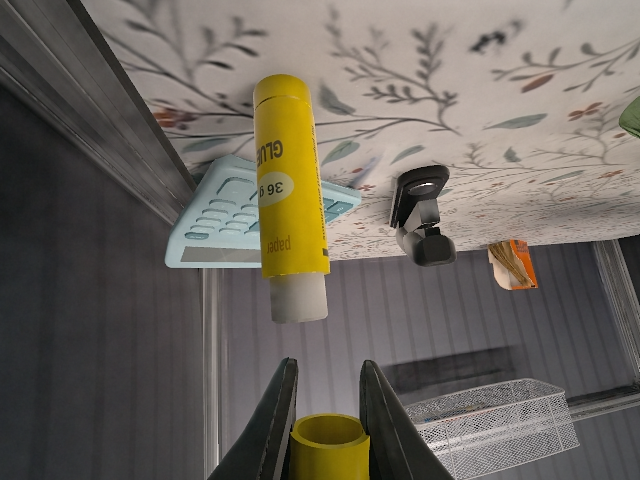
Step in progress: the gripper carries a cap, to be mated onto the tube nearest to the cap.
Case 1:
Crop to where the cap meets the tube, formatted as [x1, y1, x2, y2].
[180, 240, 420, 480]
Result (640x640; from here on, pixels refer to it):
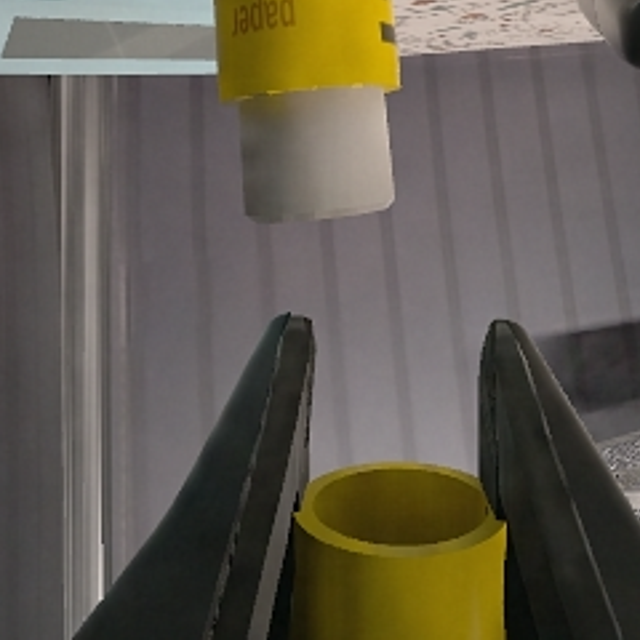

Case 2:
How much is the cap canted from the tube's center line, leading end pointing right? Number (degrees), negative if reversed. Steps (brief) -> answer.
Leading end at (400, 502)
10 mm back along its center line: (401, 600)
If it were straight, that would be at (409, 598)
The difference has a component of 8.9 px left
At about 8.55 px/mm, that's 8.9 / 8.55 = 1.0 mm
Its back end leans asin(1.0 / 10) = 6° that way, so its leading end points right
Answer: 6
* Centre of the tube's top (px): (321, 213)
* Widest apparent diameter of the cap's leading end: 216 px
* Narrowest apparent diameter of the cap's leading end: 95 px
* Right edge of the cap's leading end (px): (506, 500)
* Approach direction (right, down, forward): [-0.10, -0.97, 0.21]
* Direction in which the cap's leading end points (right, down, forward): [0.00, -0.97, 0.25]
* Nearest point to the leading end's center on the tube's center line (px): (344, 505)
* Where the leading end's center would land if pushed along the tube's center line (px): (372, 208)
